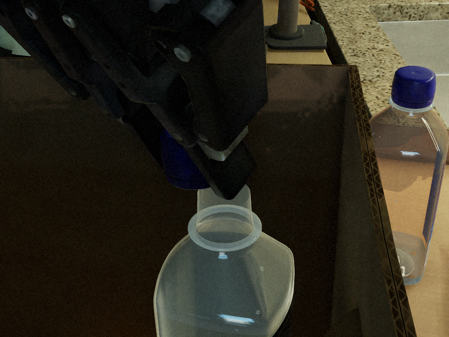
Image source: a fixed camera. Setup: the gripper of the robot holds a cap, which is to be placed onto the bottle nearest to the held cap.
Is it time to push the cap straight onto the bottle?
No. Tilt the cap's top 4.7° right and 4.3° to the near side, pivoting on its bottom. Move the cap 10.0 mm right and 7.1 mm to the near side. Then guide it straight on.
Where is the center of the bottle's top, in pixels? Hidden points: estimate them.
(223,192)
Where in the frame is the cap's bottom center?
(200,173)
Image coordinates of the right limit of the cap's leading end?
(234,169)
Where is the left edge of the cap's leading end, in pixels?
(165,176)
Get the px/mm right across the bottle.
2.3
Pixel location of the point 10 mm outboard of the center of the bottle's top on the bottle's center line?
(223,173)
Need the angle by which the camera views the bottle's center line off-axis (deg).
55.6
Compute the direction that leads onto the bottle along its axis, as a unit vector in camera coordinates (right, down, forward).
[0.02, 0.85, 0.53]
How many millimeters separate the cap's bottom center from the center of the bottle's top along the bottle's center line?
5.9 mm
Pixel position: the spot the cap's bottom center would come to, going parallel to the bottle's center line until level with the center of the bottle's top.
(200,184)
